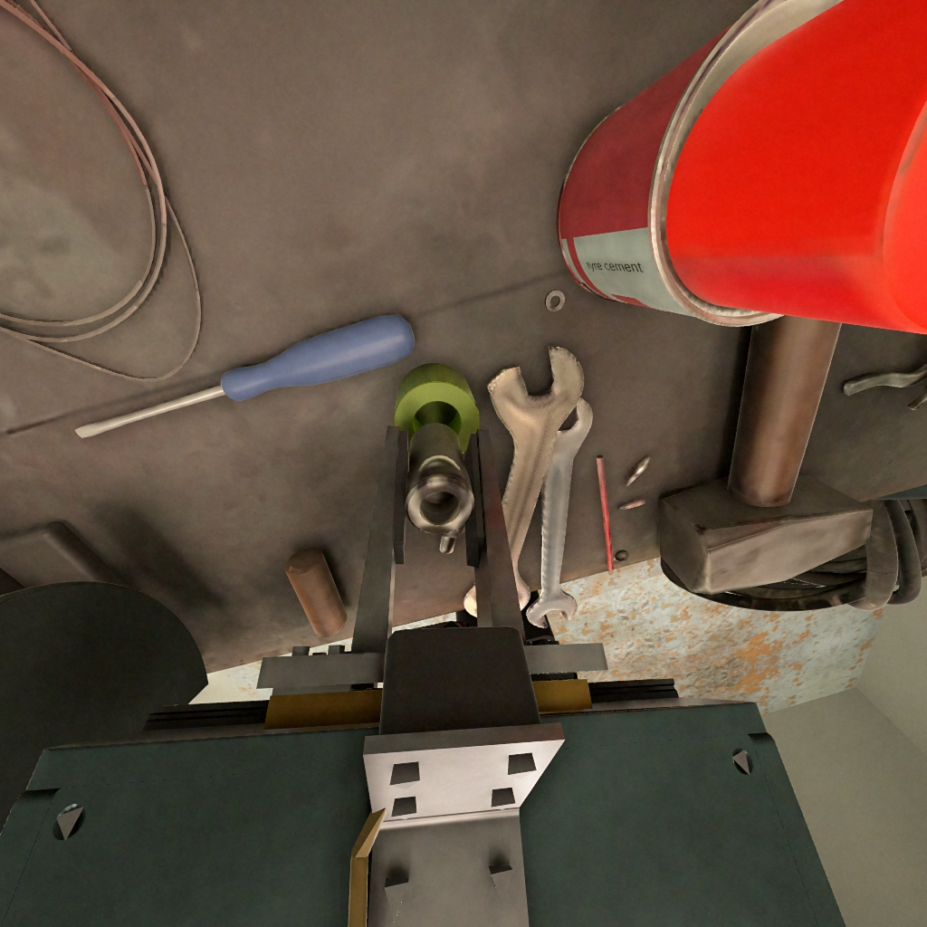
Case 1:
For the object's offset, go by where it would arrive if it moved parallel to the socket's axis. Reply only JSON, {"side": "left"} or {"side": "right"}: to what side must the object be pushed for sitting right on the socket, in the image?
{"side": "right"}

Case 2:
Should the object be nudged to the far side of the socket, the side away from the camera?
No

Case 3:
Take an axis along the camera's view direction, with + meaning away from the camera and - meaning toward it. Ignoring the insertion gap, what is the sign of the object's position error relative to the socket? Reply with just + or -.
+

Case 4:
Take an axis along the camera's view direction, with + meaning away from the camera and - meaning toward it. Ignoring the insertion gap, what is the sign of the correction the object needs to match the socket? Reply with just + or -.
-
